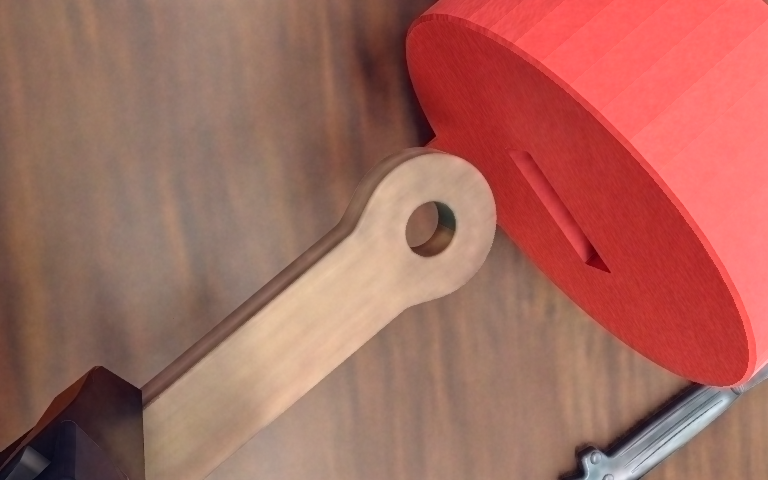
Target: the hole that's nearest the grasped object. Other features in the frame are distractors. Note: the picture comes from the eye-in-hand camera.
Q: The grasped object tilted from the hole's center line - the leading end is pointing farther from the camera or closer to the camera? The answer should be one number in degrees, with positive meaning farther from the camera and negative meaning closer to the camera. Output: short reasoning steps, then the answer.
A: If it were straight, the grasped object would be seen about 76° from end-on
It's seen about 72° from end-on
Its tail end leans 76 - 72 = 4° closer to the camera, so its leading end points farther from the camera
So: 4
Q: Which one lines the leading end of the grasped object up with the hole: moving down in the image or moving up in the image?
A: down
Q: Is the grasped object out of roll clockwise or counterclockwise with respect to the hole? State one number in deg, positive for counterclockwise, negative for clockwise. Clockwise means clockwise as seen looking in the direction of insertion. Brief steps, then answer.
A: Across its leading end, its midline runs from [461, 150] to [493, 204]
Matched to the hole, that would run from [458, 150] to [495, 204]
So it's rolled about 8° clockwise
So: -8
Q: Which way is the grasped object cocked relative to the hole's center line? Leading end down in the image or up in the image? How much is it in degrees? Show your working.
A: Leading end at [477, 177]
50 mm back along its center line: [248, 369]
If it were straight, that would be at [252, 371]
The difference has a component of 2.8 px up in the image
At about 6.15 px/mm, that's 2.8 / 6.15 = 0.5 mm
Its tail end leans asin(0.5 / 50) = 1° that way, so its leading end points down in the image
So: 1° down
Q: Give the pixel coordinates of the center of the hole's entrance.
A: [558, 210]
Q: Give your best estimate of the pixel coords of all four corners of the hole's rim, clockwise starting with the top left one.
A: [504, 147], [528, 151], [612, 274], [585, 263]
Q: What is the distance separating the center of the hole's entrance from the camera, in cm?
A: 15.0 cm
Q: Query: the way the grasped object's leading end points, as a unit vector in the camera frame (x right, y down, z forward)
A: [0.76, -0.63, 0.18]
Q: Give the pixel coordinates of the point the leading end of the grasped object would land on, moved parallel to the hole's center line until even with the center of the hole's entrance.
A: [506, 152]
